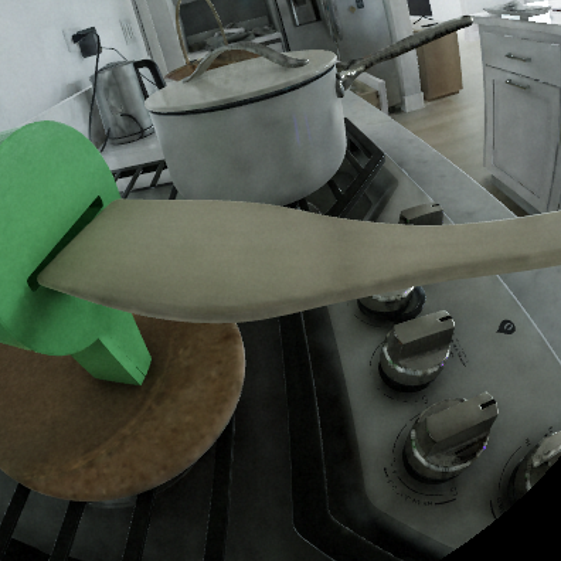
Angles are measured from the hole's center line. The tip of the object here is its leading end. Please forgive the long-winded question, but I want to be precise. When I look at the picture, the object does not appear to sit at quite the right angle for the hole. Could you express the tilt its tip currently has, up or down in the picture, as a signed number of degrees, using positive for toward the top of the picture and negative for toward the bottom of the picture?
+9°
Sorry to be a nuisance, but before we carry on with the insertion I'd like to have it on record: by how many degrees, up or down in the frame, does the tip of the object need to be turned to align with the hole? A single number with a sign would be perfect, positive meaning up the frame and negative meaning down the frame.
-9°
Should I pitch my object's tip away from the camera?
No.
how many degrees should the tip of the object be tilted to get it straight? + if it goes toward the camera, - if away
+2°
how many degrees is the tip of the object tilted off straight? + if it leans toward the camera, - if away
-2°
